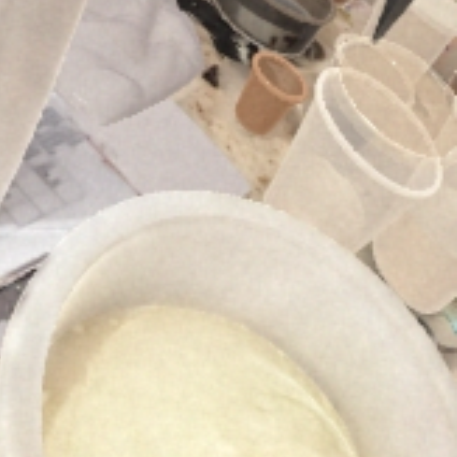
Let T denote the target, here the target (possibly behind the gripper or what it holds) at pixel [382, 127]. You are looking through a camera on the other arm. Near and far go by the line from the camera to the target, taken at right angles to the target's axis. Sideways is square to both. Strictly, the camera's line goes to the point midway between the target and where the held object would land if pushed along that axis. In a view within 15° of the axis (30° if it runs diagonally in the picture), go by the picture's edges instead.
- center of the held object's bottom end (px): [397, 104]
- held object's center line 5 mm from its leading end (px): [401, 98]
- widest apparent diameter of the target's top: 164 px
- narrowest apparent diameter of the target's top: 72 px
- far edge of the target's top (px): [402, 99]
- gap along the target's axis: 20.0 mm
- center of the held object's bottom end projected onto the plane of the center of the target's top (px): [381, 126]
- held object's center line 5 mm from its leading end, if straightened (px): [402, 98]
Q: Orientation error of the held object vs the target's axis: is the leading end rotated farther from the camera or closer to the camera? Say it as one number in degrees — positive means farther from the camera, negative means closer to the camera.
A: 8
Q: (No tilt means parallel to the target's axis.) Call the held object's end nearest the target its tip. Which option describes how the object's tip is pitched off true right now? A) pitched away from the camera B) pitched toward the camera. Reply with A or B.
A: A
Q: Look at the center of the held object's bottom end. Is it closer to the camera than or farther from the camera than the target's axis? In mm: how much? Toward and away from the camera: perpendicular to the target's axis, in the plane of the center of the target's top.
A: Unclear from this view: probably between 10.0 mm closer and 8.0 mm farther. A closer look or another angle would help.
